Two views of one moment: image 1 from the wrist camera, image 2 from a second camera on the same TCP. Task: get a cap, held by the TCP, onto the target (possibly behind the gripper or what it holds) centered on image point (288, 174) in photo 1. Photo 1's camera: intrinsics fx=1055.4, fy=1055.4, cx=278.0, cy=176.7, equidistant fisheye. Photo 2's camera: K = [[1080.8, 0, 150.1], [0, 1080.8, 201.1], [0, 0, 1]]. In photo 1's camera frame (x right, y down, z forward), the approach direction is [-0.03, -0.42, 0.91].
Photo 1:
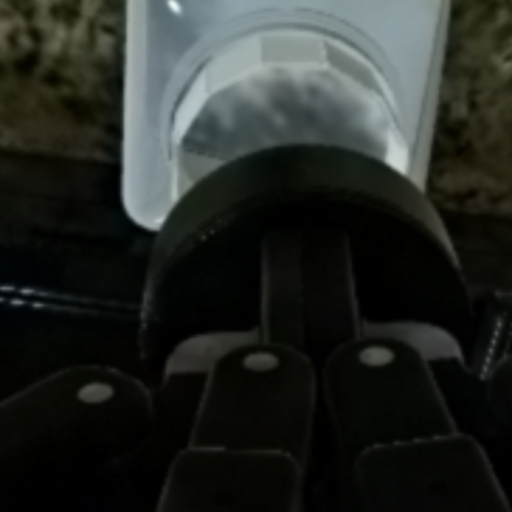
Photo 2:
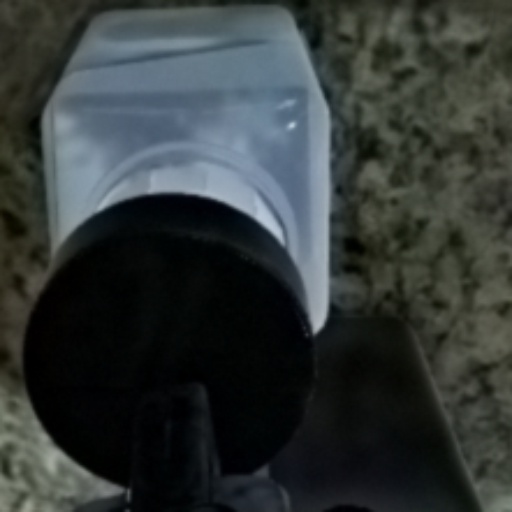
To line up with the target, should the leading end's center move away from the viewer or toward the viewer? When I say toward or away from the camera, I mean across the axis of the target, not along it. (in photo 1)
Toward
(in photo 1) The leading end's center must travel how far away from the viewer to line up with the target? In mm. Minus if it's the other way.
-7.5
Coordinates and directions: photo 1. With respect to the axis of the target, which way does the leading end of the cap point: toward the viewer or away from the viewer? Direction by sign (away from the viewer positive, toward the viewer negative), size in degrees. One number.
0
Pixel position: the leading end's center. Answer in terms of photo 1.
(300, 283)
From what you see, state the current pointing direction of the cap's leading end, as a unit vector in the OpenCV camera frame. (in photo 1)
[-0.05, -0.42, 0.91]
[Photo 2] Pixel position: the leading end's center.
(172, 319)
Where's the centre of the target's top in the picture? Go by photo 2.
(184, 288)
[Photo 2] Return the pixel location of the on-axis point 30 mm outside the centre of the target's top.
(181, 349)
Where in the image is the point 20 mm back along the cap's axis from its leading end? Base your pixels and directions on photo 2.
(167, 367)
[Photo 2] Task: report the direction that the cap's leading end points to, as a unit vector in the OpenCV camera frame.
[0.07, -0.34, 0.94]
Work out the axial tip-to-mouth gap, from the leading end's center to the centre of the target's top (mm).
31.0 mm
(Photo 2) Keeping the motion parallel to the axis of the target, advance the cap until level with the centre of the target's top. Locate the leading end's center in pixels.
(177, 259)
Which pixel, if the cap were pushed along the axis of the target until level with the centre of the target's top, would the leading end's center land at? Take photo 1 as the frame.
(292, 207)
